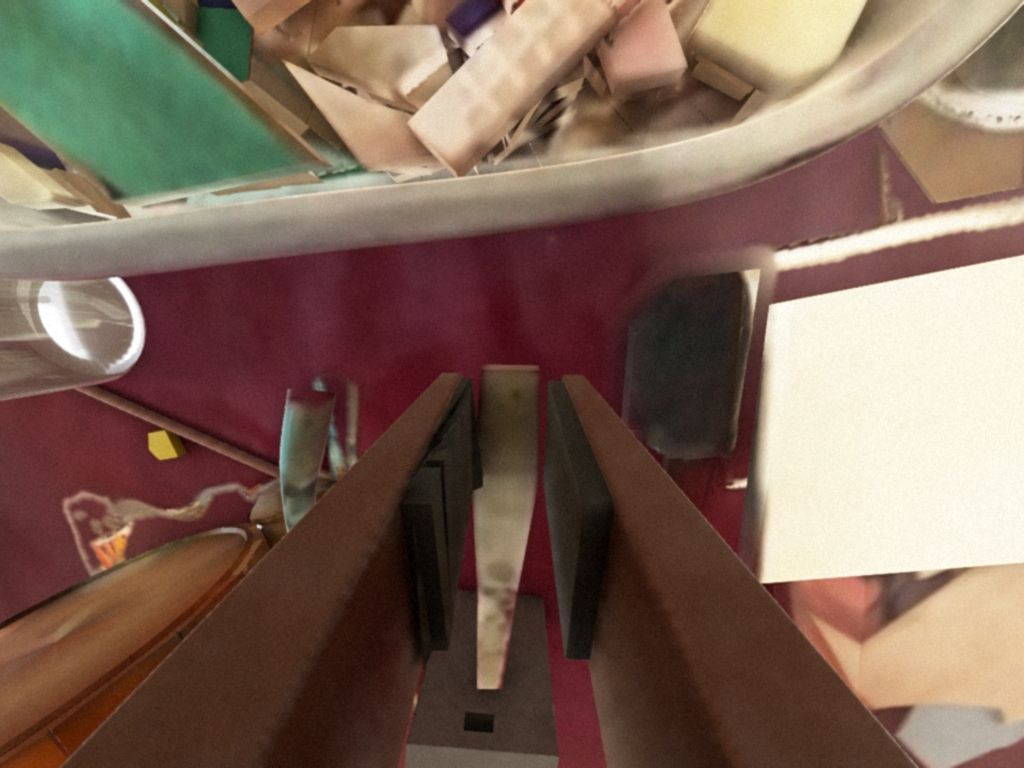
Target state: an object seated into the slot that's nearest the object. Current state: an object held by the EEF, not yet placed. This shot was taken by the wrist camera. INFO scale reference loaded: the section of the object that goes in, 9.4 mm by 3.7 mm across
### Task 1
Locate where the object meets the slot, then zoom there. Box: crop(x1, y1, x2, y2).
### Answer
crop(400, 560, 580, 740)
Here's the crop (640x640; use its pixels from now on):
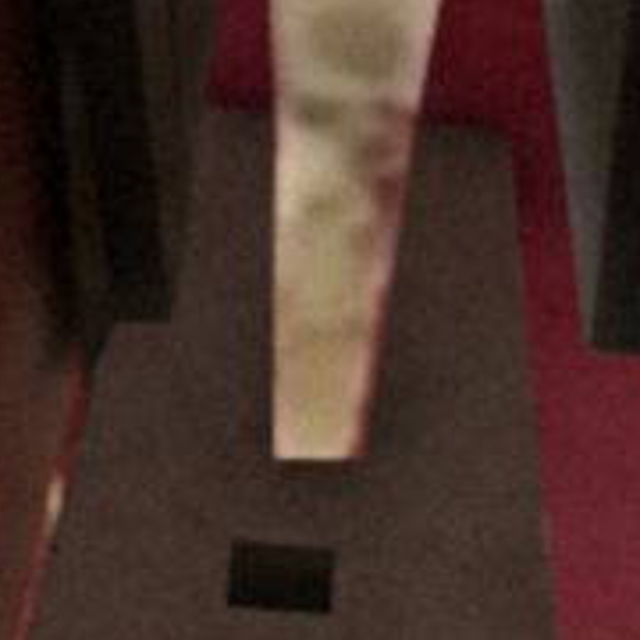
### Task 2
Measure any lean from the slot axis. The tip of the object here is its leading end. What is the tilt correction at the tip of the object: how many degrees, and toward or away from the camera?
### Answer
8° toward the camera
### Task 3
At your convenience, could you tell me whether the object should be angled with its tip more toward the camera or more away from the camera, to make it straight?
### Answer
Toward
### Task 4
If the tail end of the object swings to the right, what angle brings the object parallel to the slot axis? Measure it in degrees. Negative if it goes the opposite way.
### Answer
1
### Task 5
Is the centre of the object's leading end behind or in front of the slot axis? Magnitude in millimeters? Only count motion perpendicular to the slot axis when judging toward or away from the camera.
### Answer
2.8 mm behind
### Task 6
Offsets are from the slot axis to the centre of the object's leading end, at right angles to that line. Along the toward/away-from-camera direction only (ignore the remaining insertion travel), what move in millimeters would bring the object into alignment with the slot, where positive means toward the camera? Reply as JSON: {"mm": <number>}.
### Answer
{"mm": 2.8}
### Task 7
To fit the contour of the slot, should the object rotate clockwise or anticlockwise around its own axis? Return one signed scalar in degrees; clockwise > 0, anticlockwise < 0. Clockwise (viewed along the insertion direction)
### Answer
2
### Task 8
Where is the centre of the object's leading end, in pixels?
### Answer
(319, 434)
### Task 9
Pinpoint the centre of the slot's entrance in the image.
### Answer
(281, 576)
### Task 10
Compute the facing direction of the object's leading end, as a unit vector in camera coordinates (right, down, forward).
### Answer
[-0.06, 0.94, 0.35]
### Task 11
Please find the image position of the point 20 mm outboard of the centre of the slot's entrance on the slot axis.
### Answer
(295, 422)
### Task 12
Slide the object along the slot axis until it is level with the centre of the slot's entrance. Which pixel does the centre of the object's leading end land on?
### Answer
(309, 542)
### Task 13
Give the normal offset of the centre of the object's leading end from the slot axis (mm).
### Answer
3.8
